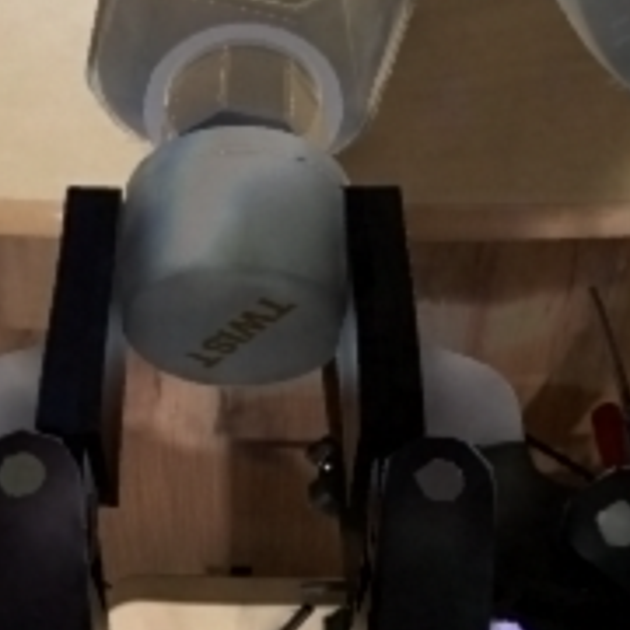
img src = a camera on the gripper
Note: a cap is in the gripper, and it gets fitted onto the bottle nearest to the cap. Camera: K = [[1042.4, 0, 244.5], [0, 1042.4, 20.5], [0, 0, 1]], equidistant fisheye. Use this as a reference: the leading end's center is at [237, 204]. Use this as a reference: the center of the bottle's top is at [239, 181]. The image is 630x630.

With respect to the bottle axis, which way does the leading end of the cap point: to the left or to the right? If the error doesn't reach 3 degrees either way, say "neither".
neither
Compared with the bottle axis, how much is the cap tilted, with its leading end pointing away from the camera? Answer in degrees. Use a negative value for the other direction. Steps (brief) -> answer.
If it were straight, the cap would be seen about 34° from end-on
It's seen about 50° from end-on
Its tail end leans 50 - 34 = 16° further from the camera, so its leading end points nearer to the camera
Answer: -16
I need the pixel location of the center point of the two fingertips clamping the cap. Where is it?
[236, 228]
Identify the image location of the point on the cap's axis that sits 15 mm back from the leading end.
[236, 291]
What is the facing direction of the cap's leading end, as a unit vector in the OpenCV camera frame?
[0.01, -0.64, 0.77]
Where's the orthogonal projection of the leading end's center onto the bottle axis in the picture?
[238, 205]
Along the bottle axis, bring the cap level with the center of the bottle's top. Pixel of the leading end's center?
[239, 179]
